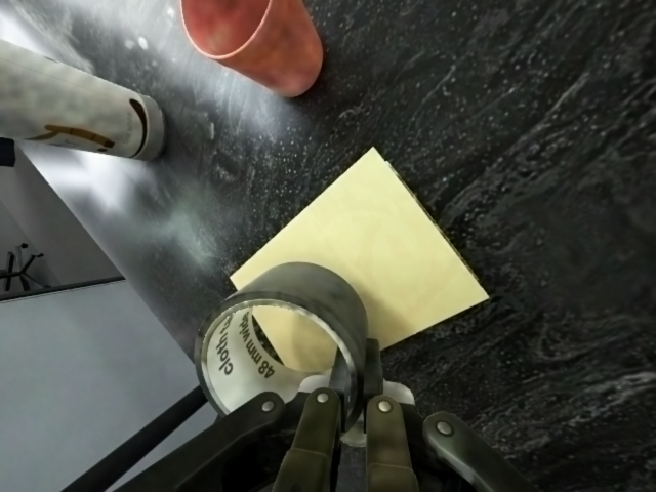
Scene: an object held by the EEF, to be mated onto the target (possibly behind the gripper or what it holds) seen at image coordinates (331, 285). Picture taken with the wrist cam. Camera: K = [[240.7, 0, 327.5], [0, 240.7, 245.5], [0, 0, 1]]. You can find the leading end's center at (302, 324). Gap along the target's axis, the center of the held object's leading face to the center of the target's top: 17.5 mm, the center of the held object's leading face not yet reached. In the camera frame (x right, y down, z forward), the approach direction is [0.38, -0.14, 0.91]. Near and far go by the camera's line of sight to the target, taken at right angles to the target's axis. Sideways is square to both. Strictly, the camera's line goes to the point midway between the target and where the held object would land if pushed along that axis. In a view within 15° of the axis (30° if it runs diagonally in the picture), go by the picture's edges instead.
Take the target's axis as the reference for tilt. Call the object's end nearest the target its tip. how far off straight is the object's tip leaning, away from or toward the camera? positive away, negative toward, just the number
+7°

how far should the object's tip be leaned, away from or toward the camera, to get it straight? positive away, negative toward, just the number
-7°

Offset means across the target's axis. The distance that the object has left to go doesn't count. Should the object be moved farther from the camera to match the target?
No

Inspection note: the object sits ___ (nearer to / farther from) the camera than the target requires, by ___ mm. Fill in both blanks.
Farther from, 26.3 mm

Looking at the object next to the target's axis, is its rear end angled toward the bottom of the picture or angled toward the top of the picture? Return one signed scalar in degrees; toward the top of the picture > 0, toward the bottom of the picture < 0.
-11

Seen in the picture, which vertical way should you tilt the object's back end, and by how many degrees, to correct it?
Up, 11°
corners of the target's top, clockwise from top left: (228, 277), (373, 145), (491, 297), (299, 390)
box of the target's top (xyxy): [228, 145, 491, 390]
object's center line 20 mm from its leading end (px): (293, 341)
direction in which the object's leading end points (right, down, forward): [0.18, -0.20, 0.96]
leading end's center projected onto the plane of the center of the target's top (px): (314, 314)
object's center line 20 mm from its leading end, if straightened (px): (287, 338)
